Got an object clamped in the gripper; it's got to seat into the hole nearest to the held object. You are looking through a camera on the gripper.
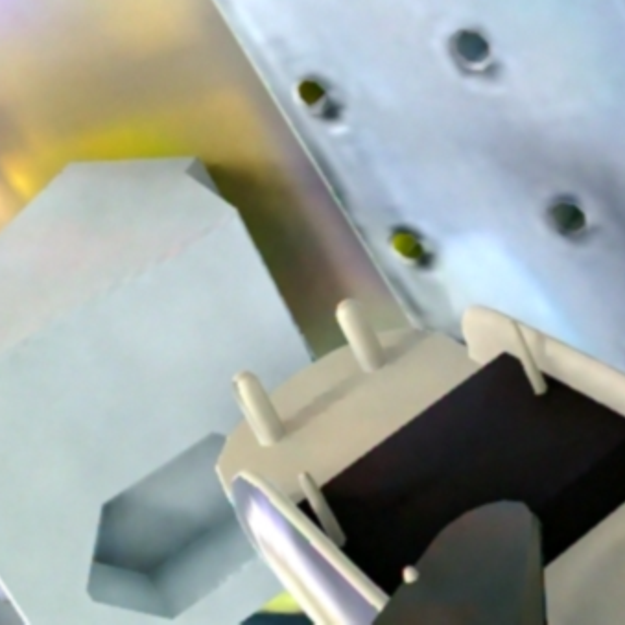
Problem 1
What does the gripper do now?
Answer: Tilt the object's rear end 2.8° to the left, pivoting on its leading end. Move the object 7.2 mm to the left and 23.9 mm toward the bottom of the picture. Then guide it straight in.
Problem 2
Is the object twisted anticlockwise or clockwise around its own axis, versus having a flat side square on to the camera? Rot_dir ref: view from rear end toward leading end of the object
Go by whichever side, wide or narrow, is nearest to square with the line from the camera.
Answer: Clockwise
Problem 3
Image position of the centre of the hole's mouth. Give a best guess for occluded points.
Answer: (192, 526)
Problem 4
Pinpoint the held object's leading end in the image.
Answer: (296, 382)
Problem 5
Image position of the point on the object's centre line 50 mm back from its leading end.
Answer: (555, 583)
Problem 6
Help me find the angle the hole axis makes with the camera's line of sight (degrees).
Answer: 31.4°
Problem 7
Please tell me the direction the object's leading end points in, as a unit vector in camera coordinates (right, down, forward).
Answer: [-0.44, -0.13, 0.89]
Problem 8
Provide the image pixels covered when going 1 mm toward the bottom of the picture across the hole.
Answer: 7.5
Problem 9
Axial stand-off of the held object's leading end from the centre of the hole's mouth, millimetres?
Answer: 17.3 mm
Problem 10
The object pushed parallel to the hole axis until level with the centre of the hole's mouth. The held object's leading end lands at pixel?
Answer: (244, 333)
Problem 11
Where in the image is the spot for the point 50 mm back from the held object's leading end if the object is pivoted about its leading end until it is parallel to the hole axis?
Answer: (529, 601)
